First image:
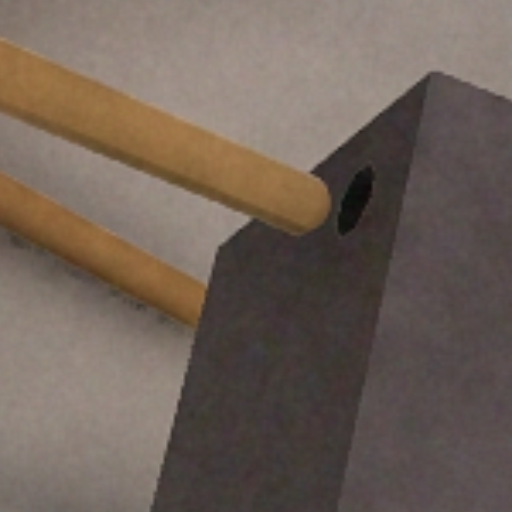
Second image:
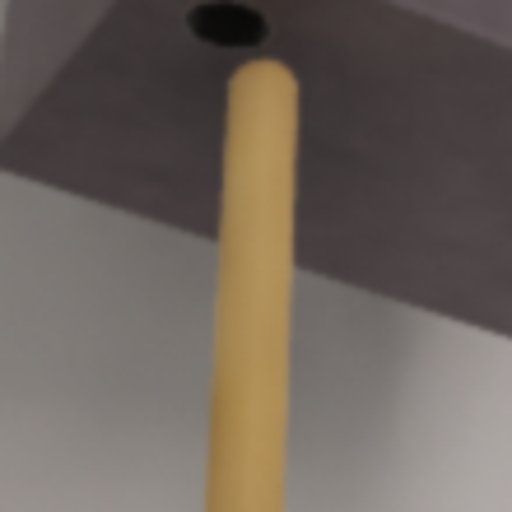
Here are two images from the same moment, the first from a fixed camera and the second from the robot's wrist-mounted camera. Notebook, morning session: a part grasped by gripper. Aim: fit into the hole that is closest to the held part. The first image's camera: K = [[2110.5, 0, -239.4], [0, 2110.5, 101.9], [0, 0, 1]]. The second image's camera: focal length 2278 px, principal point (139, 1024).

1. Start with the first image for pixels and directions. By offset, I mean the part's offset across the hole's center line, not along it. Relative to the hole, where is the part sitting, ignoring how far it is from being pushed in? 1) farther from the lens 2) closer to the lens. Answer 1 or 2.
2

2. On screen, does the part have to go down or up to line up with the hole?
Up

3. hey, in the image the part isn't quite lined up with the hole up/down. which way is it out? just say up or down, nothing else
down

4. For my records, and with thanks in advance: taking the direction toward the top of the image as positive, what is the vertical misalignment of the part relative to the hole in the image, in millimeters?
-1.9 mm

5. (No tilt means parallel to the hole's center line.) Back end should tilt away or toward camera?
away
